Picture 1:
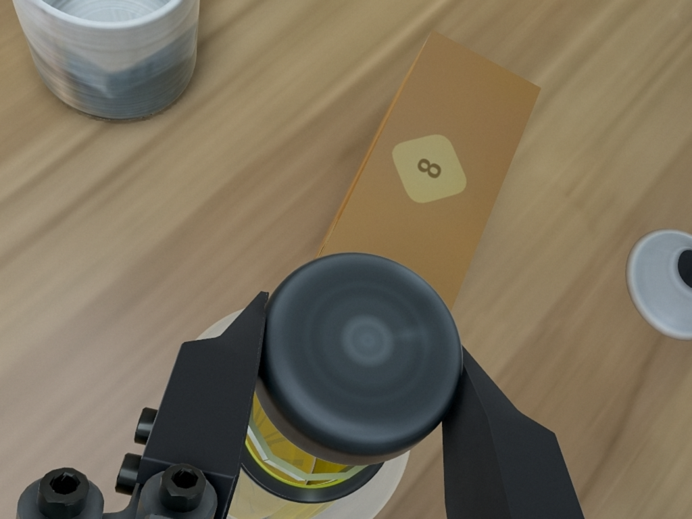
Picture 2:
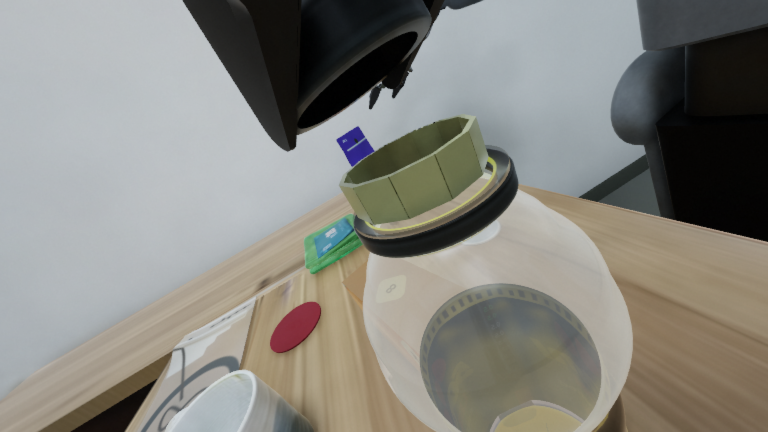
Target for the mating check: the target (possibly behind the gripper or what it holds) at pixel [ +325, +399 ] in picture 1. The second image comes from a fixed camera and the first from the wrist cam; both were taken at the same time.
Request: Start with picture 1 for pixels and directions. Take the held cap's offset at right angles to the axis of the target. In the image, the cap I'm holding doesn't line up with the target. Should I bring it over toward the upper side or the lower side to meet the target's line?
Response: lower

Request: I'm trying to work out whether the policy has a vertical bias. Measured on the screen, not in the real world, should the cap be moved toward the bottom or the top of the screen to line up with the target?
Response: Bottom

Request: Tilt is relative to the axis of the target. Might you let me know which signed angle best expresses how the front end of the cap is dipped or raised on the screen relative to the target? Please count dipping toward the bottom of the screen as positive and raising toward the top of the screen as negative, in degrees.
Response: +9.8°

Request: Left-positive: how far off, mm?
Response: -1.9 mm
